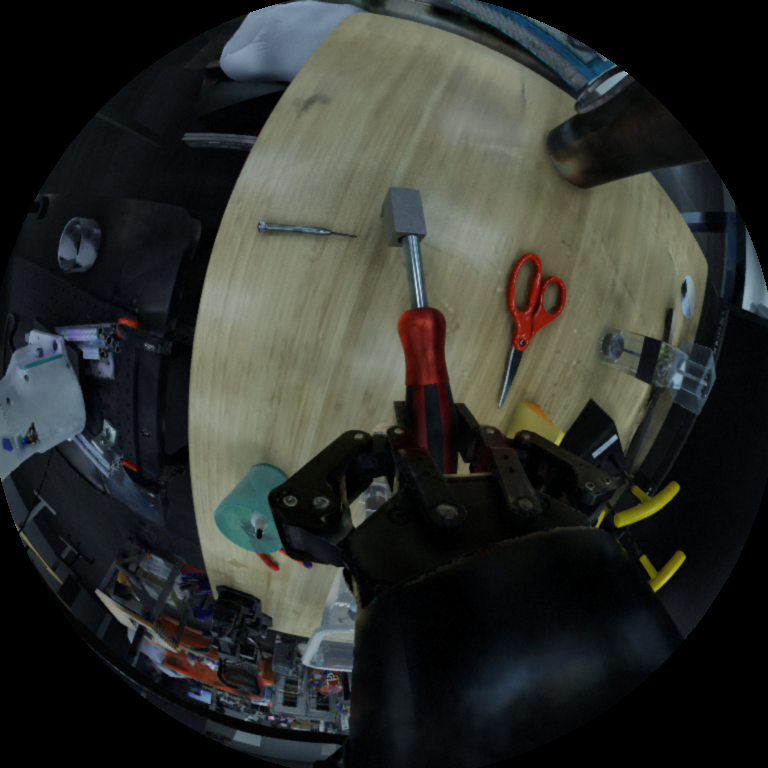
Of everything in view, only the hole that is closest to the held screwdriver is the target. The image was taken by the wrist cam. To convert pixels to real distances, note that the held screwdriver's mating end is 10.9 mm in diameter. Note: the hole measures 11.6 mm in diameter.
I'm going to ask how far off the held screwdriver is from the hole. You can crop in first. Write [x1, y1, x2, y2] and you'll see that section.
[360, 210, 460, 310]
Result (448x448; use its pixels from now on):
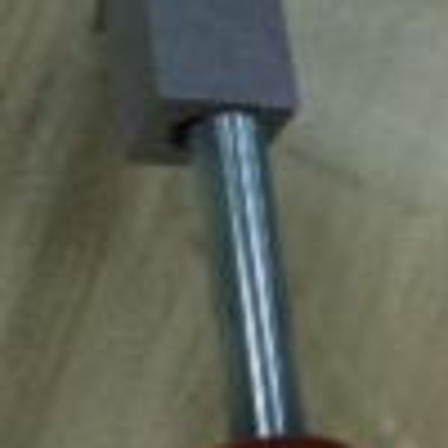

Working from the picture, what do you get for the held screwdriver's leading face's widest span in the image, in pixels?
75 px

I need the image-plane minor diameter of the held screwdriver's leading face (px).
33 px

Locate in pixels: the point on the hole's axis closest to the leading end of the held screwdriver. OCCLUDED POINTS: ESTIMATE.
(208, 152)

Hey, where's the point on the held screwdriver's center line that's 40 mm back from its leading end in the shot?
(260, 388)

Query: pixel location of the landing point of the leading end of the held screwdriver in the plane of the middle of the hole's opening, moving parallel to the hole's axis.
(223, 109)

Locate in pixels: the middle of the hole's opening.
(205, 133)

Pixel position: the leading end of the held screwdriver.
(225, 129)

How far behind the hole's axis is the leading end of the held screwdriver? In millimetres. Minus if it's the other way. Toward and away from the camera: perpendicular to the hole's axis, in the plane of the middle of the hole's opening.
-6.8

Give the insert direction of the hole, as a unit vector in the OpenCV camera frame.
[-0.08, -1.00, -0.01]

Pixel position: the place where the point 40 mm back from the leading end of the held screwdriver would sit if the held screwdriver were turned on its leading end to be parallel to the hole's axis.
(256, 386)
